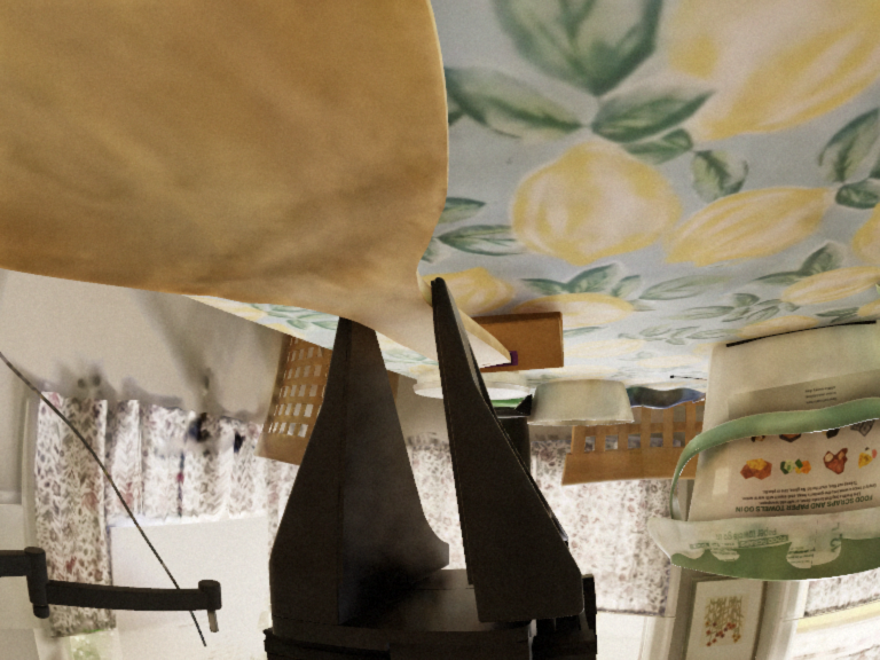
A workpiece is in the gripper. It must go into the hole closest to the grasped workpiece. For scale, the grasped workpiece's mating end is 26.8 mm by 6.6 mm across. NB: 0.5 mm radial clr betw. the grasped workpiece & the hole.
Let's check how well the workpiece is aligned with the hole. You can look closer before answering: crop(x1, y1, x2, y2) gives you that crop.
crop(450, 320, 570, 440)
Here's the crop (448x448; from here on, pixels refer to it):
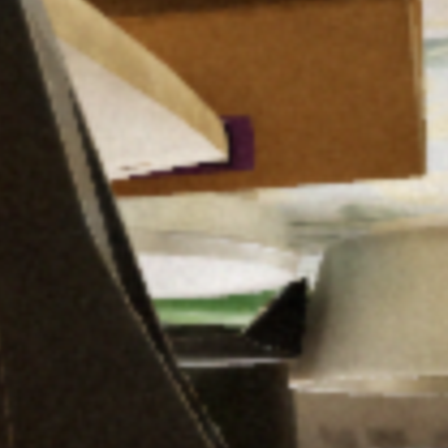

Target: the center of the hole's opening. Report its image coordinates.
(147, 148)

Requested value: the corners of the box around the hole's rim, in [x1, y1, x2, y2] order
[62, 122, 233, 177]

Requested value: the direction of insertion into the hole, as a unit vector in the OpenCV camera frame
[0.31, 0.06, 0.95]

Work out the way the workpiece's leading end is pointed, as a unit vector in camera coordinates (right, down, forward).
[0.27, 0.15, 0.95]

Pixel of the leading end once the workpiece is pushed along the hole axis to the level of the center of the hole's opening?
(157, 153)

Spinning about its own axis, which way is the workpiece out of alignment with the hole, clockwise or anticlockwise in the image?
It's out anticlockwise.

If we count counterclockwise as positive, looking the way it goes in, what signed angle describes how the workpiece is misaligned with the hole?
8°

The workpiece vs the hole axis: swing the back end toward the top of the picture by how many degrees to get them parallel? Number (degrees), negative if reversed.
-5

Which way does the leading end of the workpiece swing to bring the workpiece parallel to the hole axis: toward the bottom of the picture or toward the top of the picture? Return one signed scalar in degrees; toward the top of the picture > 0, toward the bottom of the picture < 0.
+5

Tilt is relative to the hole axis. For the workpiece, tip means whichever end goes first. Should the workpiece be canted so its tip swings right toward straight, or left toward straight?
Right

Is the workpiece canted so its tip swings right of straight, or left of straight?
Left
